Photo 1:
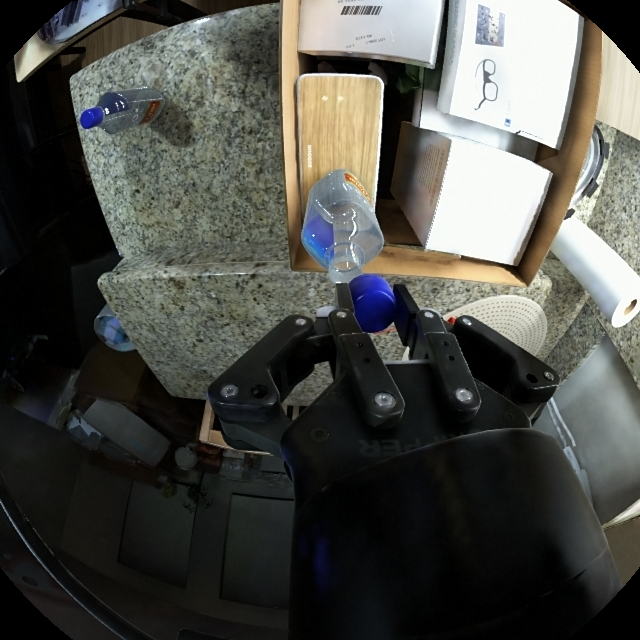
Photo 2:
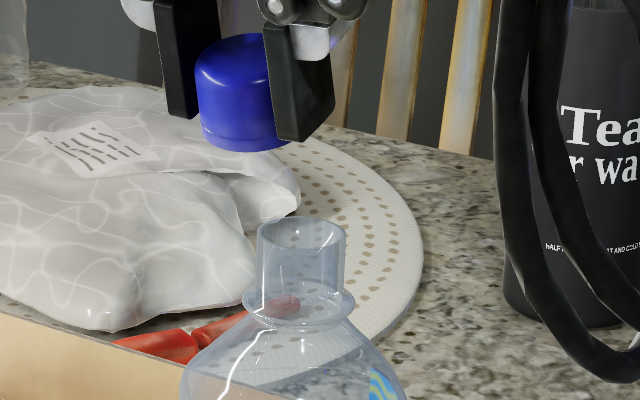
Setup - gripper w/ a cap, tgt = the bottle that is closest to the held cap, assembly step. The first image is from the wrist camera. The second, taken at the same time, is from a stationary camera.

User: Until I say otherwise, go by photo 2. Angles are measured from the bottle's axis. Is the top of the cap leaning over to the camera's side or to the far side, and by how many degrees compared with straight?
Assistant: To the camera's side, 10.4 degrees.

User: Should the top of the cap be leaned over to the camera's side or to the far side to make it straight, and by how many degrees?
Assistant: To the far side, 10.4 degrees.

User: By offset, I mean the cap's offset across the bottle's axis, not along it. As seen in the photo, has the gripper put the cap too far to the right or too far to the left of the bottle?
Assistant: It has put it too far to the left.

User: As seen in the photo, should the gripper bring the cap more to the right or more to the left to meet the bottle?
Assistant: It should bring it more to the right.

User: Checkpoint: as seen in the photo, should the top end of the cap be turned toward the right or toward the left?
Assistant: right
